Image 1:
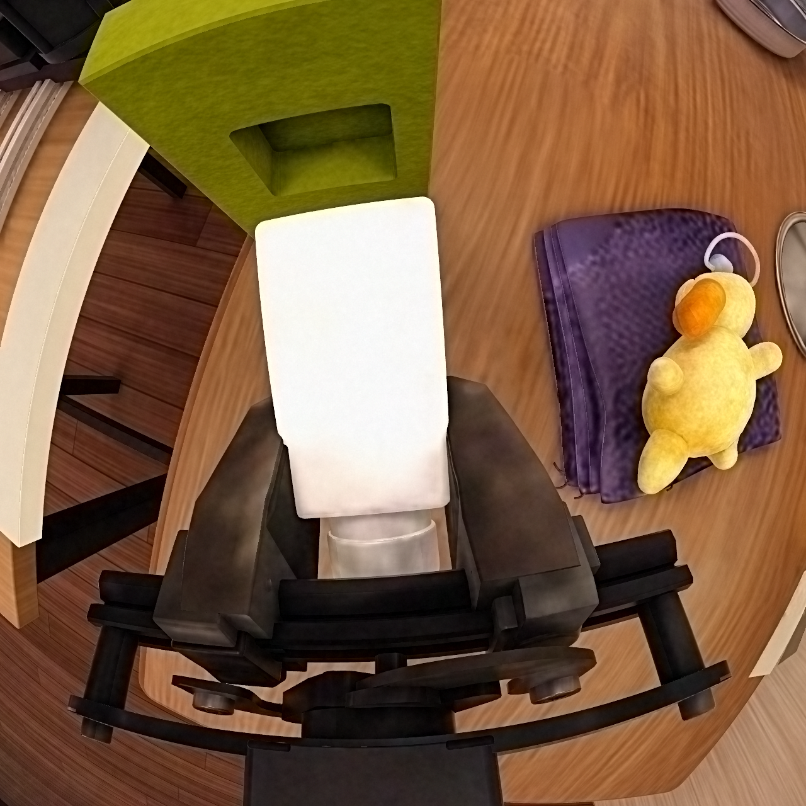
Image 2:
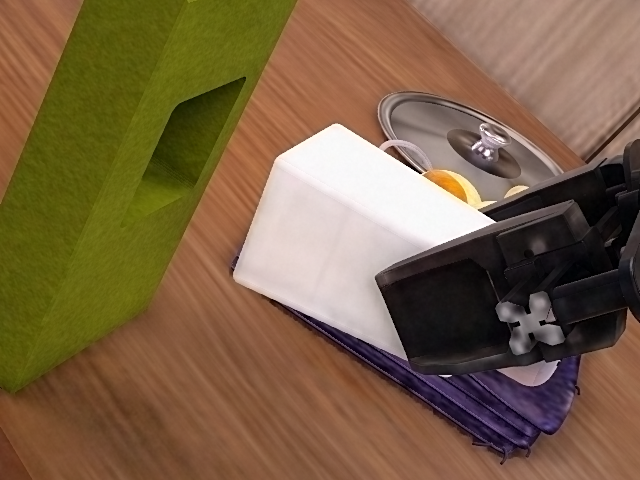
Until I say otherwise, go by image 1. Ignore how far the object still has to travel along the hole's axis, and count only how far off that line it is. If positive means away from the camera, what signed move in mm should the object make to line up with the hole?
+2.1 mm
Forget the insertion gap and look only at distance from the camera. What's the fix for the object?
Move it away from the camera.
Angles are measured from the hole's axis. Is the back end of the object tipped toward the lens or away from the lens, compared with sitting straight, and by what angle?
Toward the lens, 6°
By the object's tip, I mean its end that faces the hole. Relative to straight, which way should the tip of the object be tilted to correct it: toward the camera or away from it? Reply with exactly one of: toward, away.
toward
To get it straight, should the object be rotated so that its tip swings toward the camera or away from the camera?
Toward the camera
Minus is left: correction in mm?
-6.1 mm
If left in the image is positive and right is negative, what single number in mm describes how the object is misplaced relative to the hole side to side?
-6.1 mm
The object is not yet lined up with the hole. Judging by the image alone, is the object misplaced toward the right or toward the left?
Toward the right
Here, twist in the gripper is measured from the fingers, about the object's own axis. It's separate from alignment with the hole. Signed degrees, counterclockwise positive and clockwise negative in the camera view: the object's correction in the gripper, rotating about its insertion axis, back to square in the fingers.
-2°
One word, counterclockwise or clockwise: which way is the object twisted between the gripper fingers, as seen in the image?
counterclockwise
